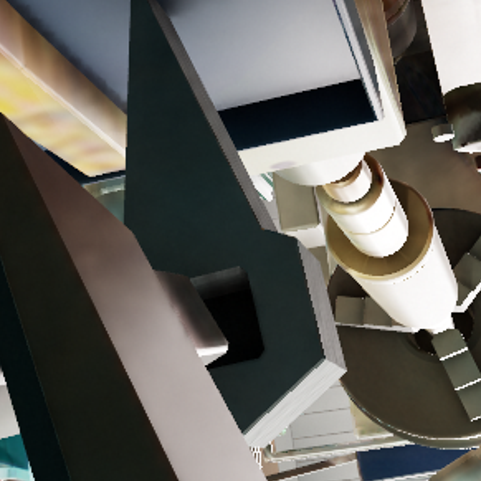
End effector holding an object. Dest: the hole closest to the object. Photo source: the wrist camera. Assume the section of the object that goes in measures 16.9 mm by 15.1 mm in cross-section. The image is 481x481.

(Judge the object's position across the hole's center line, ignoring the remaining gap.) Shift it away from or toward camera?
Toward

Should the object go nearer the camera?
Yes

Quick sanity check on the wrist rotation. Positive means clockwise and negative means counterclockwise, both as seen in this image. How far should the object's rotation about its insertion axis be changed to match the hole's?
18.3°

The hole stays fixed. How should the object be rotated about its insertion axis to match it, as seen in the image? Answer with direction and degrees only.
clockwise 18.3 degrees

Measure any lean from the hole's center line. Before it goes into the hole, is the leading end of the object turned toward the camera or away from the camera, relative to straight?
away

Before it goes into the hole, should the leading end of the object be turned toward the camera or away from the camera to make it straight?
toward

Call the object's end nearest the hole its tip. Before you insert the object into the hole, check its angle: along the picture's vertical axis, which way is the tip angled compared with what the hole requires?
Up

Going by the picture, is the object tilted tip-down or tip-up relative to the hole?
tip-up

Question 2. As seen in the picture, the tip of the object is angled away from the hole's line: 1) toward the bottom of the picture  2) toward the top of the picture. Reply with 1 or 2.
2

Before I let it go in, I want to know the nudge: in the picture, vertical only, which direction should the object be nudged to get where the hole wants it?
Up

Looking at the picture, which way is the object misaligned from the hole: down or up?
Down

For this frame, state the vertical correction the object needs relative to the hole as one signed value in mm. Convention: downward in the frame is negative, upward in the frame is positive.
+5 mm
